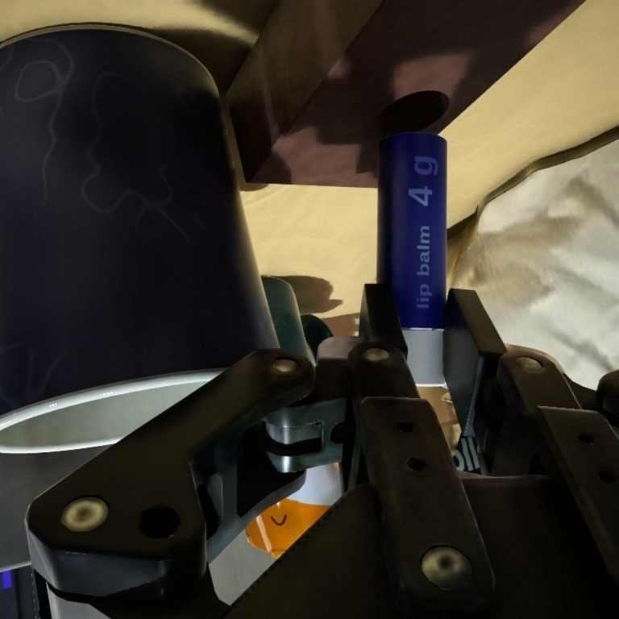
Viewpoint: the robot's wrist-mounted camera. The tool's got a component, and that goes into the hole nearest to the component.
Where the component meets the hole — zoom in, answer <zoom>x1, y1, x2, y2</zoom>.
<zoom>259, 30, 619, 390</zoom>
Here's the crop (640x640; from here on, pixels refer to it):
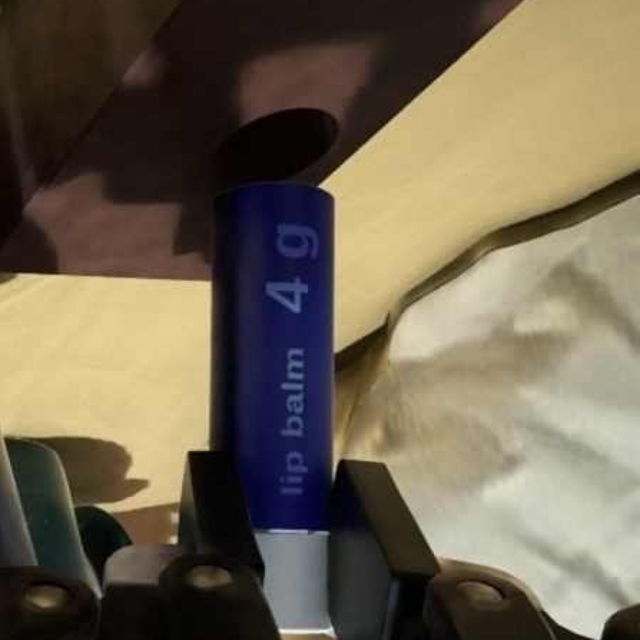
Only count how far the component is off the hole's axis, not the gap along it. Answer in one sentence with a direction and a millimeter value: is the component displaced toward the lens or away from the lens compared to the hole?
It is displaced 6 mm away from the lens.
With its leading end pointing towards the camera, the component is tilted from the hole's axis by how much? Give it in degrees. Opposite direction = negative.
7
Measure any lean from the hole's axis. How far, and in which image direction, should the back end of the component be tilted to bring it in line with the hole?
17° to the right
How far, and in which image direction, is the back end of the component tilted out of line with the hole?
17° to the left
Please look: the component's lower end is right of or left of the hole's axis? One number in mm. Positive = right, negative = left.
-2
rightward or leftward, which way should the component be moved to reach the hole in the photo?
rightward
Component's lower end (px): (273, 200)
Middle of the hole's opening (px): (274, 149)
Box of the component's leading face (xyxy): [212, 179, 334, 220]
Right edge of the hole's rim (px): (338, 125)
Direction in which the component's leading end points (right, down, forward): [0.02, -1.00, 0.07]
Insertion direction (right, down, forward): [-0.23, -0.94, 0.26]
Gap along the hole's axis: 5 mm
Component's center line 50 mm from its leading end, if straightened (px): (366, 499)
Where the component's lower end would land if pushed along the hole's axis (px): (264, 173)
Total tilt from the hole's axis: 18°
